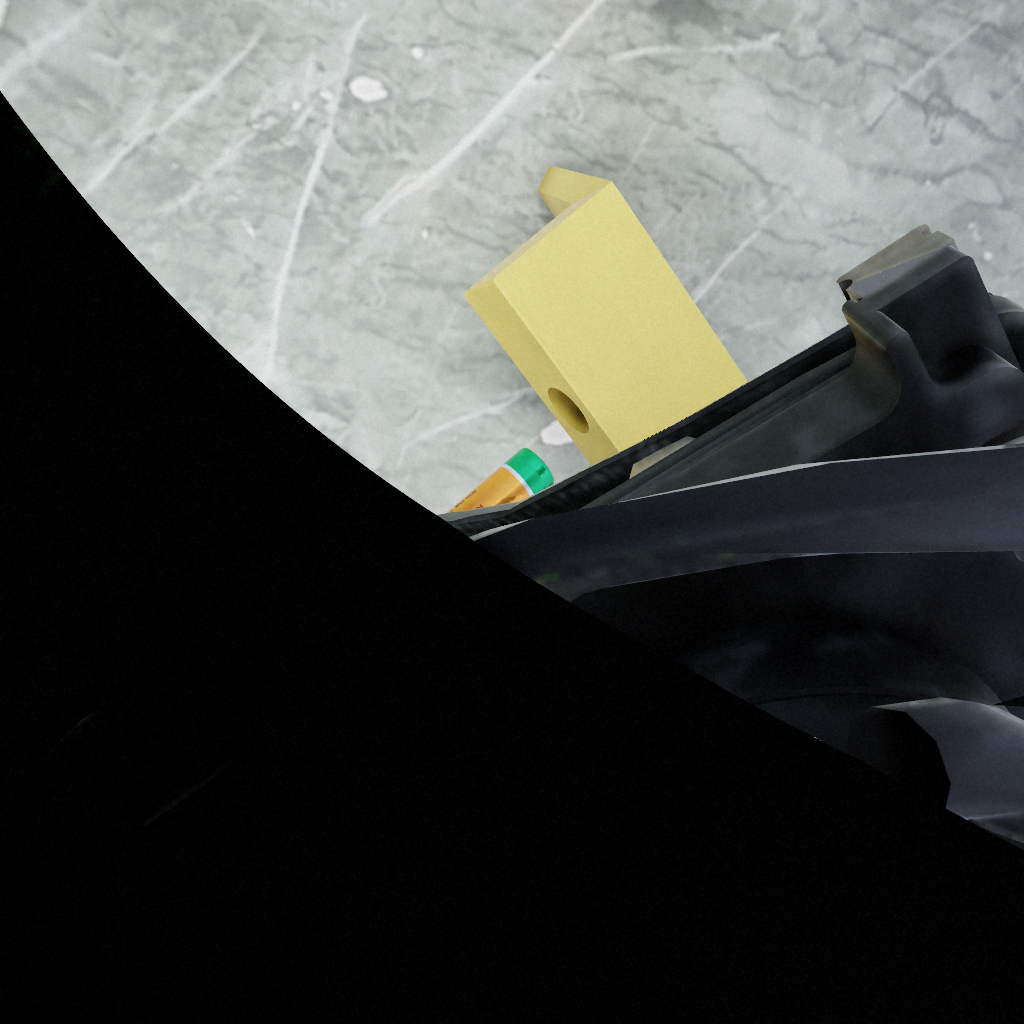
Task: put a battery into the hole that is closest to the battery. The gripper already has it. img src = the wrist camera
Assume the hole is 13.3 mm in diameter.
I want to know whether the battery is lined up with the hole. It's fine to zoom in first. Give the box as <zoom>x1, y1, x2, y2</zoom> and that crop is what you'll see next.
<zoom>410, 330, 690, 610</zoom>
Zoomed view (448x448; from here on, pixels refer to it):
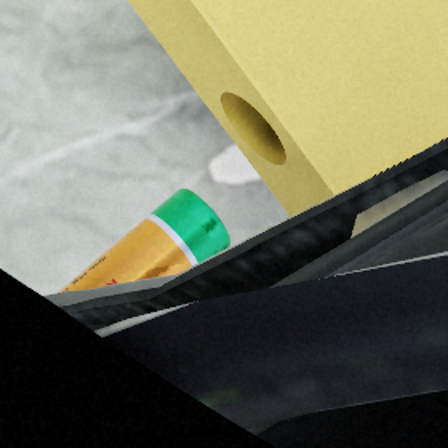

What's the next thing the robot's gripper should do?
Move the battery 4.7 mm up in the image and 14.1 mm farther from the camera. Then slide it straight in.

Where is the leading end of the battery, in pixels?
(212, 210)

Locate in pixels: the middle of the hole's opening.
(253, 129)

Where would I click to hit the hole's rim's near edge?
(264, 118)

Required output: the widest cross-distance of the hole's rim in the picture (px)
94

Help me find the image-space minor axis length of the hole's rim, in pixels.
30

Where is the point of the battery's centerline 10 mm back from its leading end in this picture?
(156, 259)

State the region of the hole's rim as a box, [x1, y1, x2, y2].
[220, 91, 286, 165]

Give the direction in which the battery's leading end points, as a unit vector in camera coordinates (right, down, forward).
[0.74, -0.64, 0.20]

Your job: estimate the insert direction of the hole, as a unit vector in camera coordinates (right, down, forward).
[0.73, -0.65, 0.21]

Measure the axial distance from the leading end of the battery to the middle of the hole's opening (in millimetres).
16.3

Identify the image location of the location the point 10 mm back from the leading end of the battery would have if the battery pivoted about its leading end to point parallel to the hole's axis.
(157, 260)

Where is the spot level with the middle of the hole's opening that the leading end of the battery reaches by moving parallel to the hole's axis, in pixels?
(301, 132)
